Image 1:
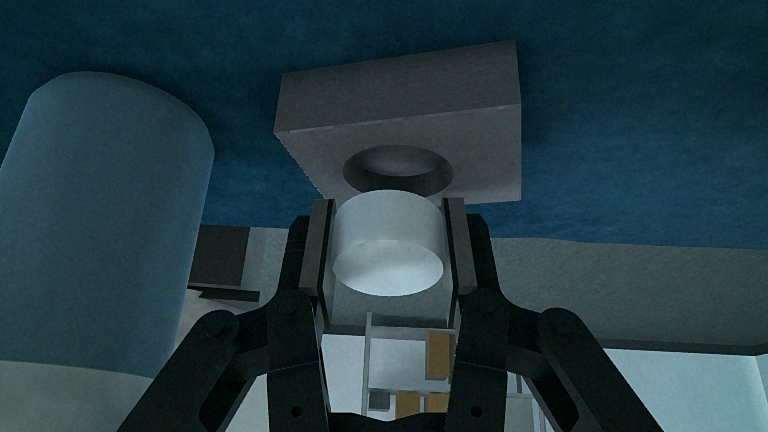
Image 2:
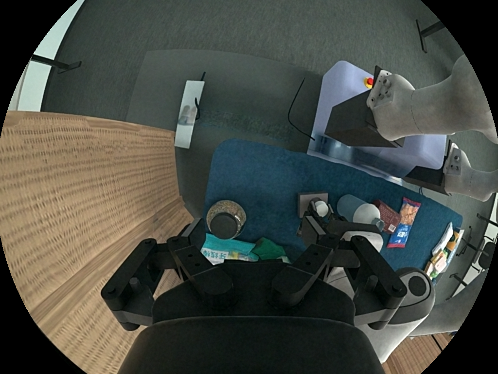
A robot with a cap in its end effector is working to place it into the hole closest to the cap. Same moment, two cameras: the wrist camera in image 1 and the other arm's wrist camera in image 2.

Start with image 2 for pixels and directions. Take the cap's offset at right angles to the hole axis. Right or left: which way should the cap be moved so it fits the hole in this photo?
left
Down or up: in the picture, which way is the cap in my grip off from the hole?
down
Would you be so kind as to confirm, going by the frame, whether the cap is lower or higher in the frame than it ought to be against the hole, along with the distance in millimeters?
Lower, 1.1 mm
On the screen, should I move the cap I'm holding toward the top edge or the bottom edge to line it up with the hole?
top
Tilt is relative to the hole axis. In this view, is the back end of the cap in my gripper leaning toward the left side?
Yes
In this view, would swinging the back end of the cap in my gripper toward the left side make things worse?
Yes
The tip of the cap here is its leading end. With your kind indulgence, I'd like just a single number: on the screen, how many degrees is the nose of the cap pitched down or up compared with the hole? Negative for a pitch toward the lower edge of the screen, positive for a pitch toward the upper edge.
+12°
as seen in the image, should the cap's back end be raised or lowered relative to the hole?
it should be raised.
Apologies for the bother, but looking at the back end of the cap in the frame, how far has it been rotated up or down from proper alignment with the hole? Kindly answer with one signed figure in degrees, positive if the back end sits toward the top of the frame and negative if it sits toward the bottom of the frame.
-12°
